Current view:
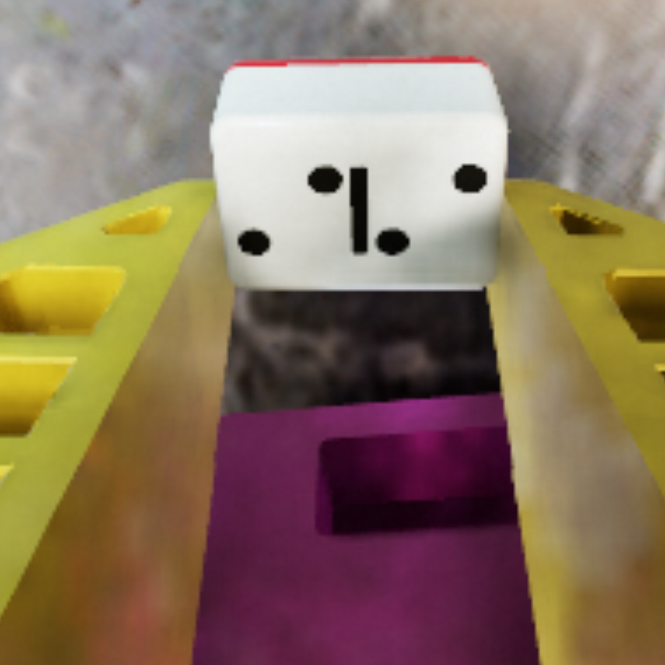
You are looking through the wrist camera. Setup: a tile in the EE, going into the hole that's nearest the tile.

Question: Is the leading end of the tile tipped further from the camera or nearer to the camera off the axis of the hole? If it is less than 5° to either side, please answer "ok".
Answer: ok
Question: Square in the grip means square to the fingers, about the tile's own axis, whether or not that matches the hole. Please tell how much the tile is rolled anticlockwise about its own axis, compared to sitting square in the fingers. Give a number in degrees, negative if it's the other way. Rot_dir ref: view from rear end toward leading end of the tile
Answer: 0
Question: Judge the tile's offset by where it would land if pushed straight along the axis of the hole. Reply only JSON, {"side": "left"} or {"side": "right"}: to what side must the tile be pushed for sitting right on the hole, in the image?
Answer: {"side": "right"}
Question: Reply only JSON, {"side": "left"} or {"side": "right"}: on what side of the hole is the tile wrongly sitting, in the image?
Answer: {"side": "left"}
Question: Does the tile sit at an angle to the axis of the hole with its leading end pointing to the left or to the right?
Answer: Left
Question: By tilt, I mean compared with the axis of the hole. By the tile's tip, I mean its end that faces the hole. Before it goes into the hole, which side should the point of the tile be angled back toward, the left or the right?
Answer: It should be angled back toward the right.
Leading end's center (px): (360, 251)
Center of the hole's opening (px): (431, 477)
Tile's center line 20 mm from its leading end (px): (357, 99)
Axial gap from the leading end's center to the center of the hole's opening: 36 mm
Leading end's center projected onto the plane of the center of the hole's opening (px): (398, 479)
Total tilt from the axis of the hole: 7°
